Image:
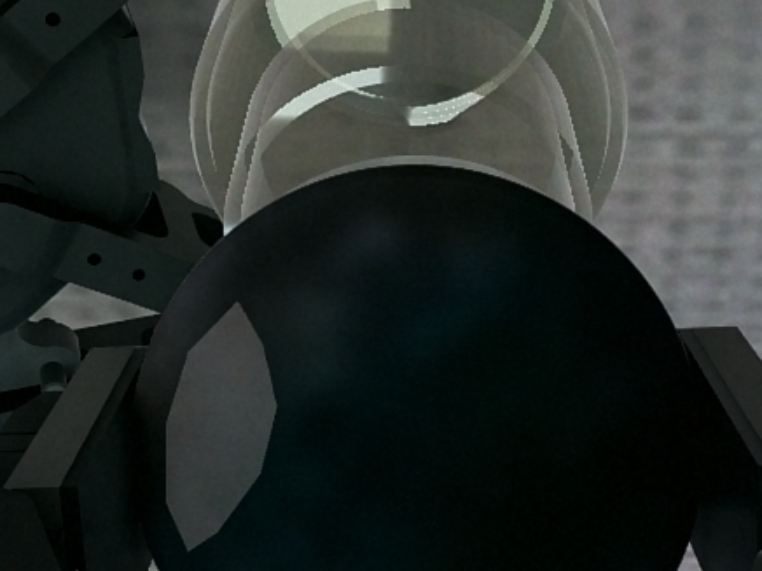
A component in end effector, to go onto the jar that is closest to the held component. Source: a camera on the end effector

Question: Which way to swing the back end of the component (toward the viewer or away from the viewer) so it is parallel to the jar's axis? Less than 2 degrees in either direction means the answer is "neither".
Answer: away

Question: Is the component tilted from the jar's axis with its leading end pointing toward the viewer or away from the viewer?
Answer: away

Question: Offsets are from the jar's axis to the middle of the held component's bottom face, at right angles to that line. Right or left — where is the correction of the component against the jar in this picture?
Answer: Left

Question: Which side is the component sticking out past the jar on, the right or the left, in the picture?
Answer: right

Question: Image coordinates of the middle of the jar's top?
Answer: (407, 233)

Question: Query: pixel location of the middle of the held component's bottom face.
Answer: (414, 394)

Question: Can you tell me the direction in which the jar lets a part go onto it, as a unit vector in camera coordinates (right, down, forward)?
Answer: [0.02, -0.47, 0.88]

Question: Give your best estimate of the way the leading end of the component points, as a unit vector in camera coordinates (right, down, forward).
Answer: [0.03, -0.03, 1.00]

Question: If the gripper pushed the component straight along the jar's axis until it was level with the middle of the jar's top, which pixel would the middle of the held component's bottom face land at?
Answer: (413, 236)

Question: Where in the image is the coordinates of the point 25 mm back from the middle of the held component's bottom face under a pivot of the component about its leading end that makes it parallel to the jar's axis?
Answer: (416, 541)
